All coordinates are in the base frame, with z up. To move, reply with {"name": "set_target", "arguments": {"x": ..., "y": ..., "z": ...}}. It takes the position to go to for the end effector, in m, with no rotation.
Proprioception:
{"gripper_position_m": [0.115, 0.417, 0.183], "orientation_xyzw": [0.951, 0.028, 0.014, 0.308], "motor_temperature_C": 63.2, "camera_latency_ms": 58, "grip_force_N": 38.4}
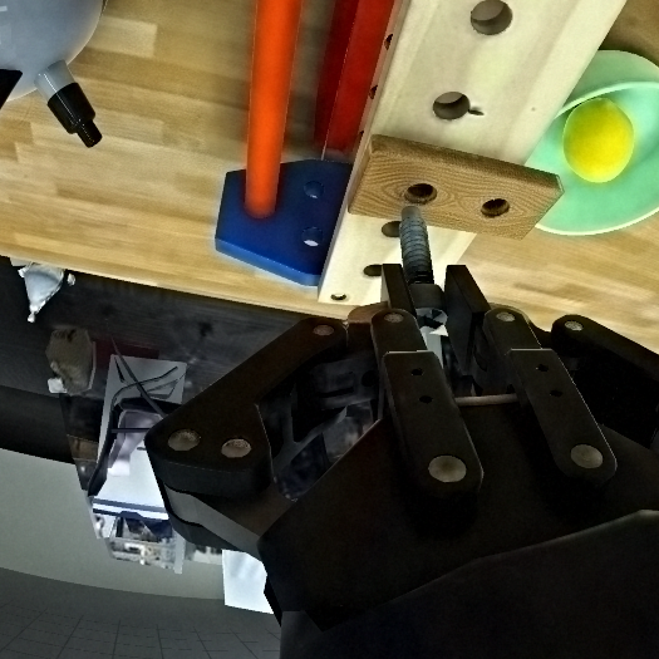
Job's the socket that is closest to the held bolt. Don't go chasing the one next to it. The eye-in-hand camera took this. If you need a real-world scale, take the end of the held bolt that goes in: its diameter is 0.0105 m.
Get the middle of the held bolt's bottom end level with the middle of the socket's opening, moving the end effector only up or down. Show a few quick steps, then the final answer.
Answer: Now at [0.115, 0.417, 0.183]
Move by [0.000, 0.000, -0.007]
x: 0.115 + 0.000 = 0.115
y: 0.417 + 0.000 = 0.417
z: 0.183 - 0.007 = 0.176
Answer: {"name": "set_target", "arguments": {"x": 0.115, "y": 0.417, "z": 0.176}}

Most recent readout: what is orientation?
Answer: [0.951, 0.028, 0.014, 0.308]
